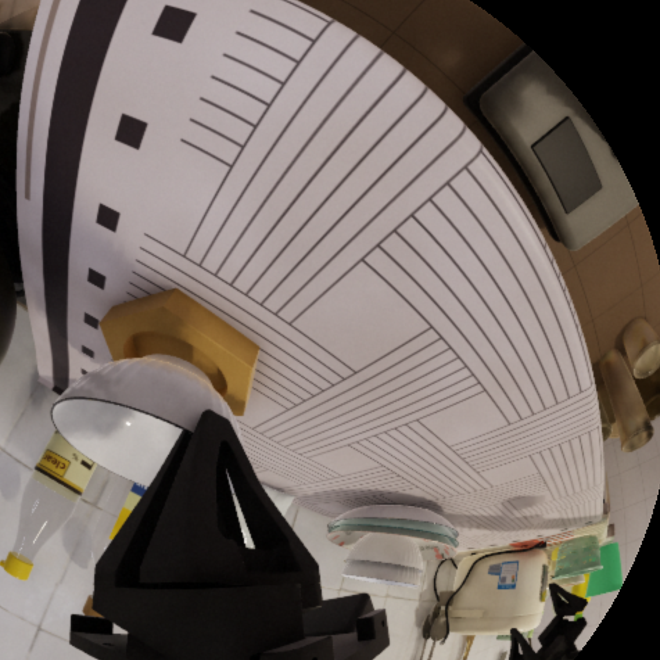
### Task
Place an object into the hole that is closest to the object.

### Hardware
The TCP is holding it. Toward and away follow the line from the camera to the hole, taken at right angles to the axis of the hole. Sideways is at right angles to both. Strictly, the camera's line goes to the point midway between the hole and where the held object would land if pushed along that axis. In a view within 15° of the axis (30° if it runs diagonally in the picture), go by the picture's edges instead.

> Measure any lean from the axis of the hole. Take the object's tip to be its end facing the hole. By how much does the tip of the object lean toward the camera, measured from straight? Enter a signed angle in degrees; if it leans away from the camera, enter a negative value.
-6°
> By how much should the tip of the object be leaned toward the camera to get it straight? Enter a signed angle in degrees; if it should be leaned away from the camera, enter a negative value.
6°
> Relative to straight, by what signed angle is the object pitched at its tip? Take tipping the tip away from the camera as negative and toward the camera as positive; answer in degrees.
-6°
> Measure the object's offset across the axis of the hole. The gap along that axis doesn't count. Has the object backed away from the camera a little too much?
No
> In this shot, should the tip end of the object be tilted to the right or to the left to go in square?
It should be tilted to the right.
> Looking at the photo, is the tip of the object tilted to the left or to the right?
To the left.
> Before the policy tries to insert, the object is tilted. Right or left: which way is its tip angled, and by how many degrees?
Left, 4 degrees
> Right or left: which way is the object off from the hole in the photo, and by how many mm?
Right, 3.4 mm
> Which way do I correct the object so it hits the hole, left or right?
left
